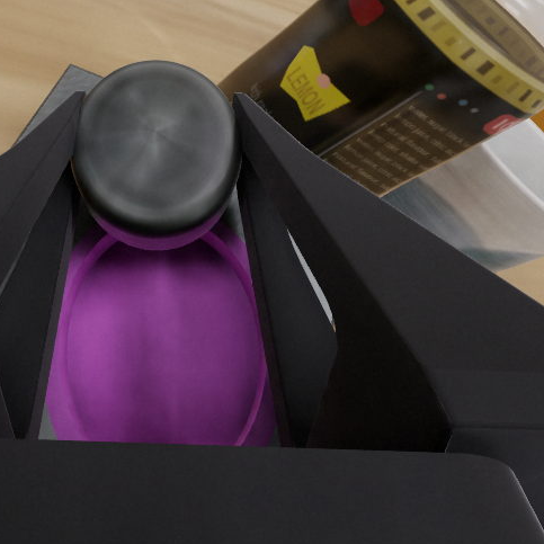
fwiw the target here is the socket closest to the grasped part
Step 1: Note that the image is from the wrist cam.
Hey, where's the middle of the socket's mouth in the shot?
[161, 327]

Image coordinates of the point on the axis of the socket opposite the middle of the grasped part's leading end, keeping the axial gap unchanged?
[160, 318]

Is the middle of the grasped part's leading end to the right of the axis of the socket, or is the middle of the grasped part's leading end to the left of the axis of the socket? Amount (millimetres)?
Left, 0.4 mm

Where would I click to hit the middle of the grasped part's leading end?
[156, 157]

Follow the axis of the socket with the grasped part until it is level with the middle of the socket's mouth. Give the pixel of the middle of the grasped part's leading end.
[157, 175]

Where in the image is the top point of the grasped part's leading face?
[155, 85]

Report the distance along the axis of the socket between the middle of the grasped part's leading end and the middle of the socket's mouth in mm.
Hard to tell from nearly end-on: roughly 8 to 21 mm. A side view would settle it.

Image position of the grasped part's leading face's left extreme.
[77, 158]

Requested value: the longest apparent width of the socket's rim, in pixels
276 px

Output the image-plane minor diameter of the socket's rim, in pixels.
207 px

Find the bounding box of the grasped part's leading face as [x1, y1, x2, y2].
[77, 85, 235, 251]

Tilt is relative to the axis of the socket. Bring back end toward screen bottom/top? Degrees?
Toward screen top, 4.5°

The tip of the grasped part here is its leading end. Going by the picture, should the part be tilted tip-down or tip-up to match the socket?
tip-down

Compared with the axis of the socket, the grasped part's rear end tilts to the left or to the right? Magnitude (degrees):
Right, 0.7 deg

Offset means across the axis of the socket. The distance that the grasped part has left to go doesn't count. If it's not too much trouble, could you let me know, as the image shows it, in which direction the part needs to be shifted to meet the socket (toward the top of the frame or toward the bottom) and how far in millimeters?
Toward the bottom of the frame, 33.2 mm

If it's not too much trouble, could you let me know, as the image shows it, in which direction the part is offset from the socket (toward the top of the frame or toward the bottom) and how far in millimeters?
Toward the top of the frame, 33.2 mm

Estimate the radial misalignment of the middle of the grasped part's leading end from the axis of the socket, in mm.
33.2 mm
